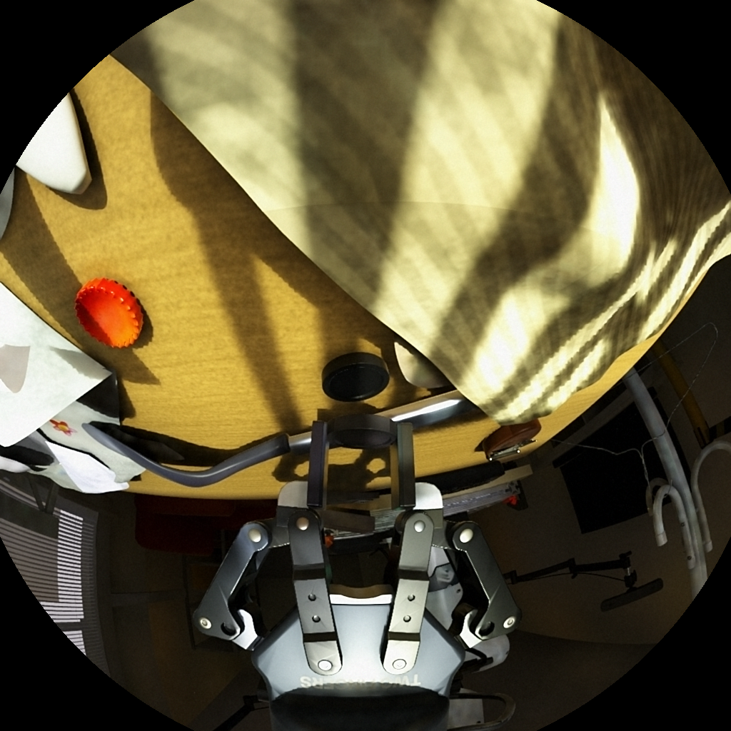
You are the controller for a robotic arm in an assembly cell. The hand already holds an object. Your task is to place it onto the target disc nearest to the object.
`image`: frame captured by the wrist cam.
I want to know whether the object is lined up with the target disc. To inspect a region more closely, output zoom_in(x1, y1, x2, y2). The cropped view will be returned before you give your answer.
zoom_in(270, 330, 400, 460)
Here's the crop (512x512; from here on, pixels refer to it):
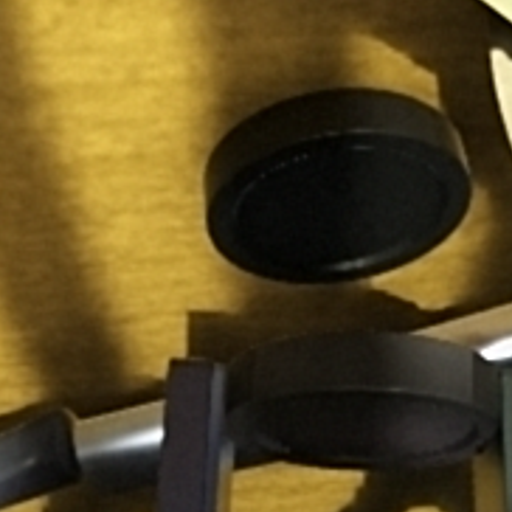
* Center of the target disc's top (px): (340,216)
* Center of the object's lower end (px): (364,381)
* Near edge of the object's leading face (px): (352,328)
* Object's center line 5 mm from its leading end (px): (363,423)
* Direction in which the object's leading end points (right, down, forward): [0.01, -0.85, 0.53]
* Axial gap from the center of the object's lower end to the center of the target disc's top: 19.0 mm
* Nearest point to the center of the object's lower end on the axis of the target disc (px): (365,358)
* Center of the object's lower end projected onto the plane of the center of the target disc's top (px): (340,243)
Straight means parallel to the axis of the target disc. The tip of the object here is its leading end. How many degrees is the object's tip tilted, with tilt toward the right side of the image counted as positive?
10.1°
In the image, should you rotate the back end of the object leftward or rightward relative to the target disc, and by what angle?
Rightward, 10.1°
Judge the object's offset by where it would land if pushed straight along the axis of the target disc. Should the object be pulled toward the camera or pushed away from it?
pulled
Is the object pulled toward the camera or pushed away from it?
pushed
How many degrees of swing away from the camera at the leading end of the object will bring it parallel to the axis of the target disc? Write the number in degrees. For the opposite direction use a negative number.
+5.0
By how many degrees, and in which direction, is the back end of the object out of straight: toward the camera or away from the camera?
5.0°, away from the camera
